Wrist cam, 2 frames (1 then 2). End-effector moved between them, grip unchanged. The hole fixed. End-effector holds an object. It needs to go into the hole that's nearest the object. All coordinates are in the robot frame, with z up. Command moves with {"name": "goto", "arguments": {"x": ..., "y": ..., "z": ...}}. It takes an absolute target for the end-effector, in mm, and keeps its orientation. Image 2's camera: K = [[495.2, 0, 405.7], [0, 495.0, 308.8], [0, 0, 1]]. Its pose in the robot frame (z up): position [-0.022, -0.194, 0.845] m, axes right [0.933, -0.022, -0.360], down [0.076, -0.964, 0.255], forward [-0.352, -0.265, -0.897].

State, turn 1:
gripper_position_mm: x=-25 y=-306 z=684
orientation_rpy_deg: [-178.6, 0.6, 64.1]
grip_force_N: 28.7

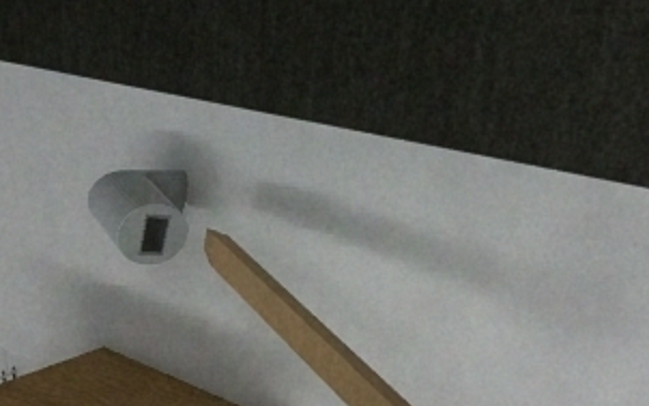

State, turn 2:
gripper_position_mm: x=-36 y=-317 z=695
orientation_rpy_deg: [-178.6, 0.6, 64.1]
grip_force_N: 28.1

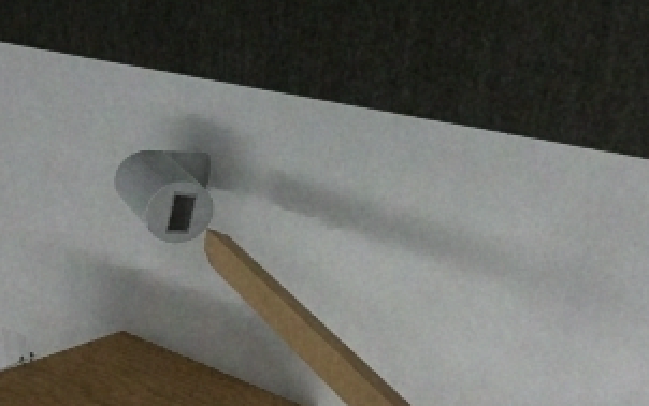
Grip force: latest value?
28.1 N
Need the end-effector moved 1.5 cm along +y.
{"name": "goto", "arguments": {"x": -36, "y": -302, "z": 695}}
